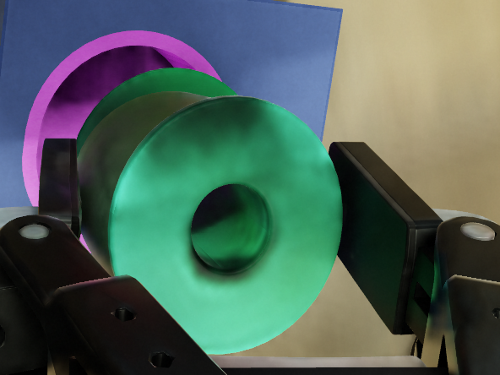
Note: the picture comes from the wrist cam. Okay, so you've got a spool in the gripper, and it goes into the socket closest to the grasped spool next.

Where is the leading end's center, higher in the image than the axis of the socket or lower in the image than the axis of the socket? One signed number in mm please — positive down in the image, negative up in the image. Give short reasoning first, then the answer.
Leading end at (168, 173), socket at (132, 146)
Gap along the axis ≈ 18.4 mm
Pushed straight in, it lands at (143, 154)
Its miss has a component of 9.0 px down in the image
Scale that way ≈ 3.83 px/mm
Offset = 9.0 / 3.83 = 2.3 mm
Answer: +2.3
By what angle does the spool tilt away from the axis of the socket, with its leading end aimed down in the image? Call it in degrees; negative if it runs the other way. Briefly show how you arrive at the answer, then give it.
Leading end at (168, 173)
30 mm back along its center line: (220, 214)
If it were straight, that would be at (220, 213)
The difference has a component of 0.6 px down in the image
At about 4.91 px/mm, that's 0.6 / 4.91 = 0.1 mm
Its back end leans asin(0.1 / 30) = 0° that way
Answer: 0
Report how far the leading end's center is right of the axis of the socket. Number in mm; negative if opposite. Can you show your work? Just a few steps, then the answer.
Leading end at (168, 173), socket at (132, 146)
Gap along the axis ≈ 18.4 mm
Pushed straight in, it lands at (143, 154)
Its miss has a component of 11.6 px right
Scale that way ≈ 3.76 px/mm
Offset = 11.6 / 3.76 = 3.1 mm
Answer: +3.1
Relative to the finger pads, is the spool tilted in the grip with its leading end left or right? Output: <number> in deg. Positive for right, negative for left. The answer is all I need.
-11
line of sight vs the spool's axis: 25 degrees
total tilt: 0 degrees
